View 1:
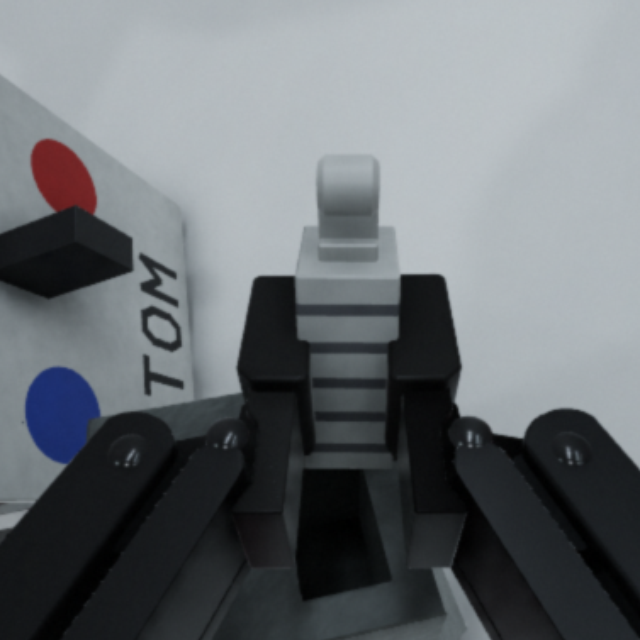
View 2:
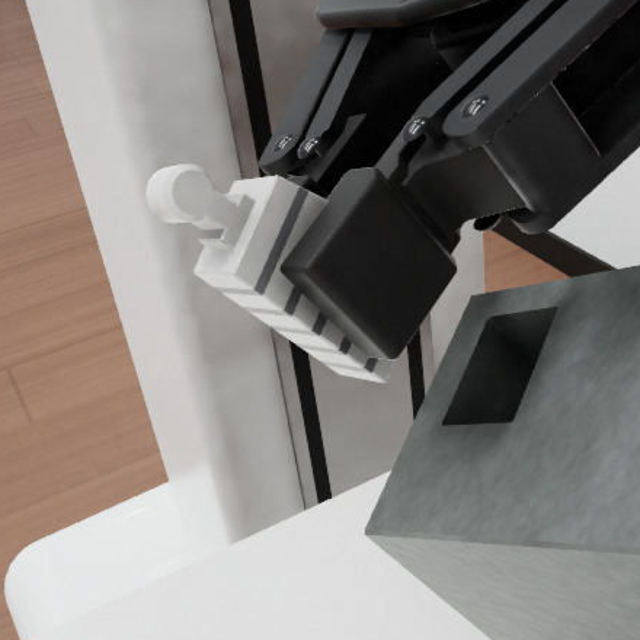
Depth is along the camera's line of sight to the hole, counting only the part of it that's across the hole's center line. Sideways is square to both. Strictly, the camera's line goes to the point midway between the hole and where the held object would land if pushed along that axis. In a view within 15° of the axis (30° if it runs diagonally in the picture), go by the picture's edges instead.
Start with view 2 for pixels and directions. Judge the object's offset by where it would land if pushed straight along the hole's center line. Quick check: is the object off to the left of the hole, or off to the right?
It's off to the left.
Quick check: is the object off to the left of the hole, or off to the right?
It's off to the left.
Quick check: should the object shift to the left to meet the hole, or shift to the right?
It should shift to the right.
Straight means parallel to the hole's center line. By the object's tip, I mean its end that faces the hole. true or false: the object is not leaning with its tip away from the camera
false
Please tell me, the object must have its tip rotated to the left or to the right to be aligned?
To the left.
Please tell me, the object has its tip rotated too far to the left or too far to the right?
Too far to the right.
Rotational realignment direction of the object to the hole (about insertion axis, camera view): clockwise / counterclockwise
counterclockwise
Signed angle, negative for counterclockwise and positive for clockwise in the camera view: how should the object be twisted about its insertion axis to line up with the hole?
-13°
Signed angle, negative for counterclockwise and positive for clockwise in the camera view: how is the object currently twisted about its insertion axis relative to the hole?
13°
